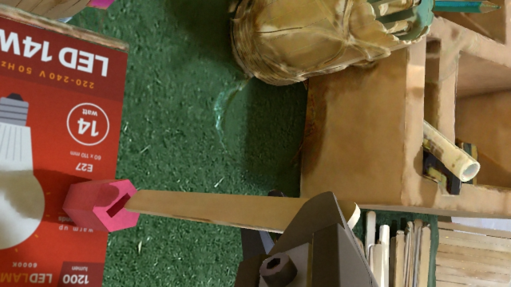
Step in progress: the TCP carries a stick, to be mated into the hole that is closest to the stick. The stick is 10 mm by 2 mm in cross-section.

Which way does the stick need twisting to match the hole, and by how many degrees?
Clockwise, 6°
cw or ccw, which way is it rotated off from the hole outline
ccw
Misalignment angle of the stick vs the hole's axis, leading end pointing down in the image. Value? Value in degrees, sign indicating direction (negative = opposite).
-1
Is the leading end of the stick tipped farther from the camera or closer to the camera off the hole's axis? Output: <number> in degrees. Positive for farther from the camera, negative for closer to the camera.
1
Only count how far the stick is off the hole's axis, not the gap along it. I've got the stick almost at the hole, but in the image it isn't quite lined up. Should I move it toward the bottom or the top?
bottom
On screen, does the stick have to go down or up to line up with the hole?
Down
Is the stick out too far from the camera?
Yes
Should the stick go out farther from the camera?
No
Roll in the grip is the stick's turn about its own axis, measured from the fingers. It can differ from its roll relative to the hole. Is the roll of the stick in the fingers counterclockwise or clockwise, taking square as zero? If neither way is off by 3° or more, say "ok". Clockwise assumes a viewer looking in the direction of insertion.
counterclockwise
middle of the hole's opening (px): [119, 205]
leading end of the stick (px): [131, 200]
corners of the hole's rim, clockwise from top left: [105, 211], [127, 192], [132, 199], [111, 218]
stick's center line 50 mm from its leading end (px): [191, 206]
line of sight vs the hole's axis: 22°
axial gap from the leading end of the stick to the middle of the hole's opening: 7.5 mm
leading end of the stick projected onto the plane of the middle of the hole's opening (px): [124, 199]
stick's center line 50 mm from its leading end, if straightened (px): [193, 203]
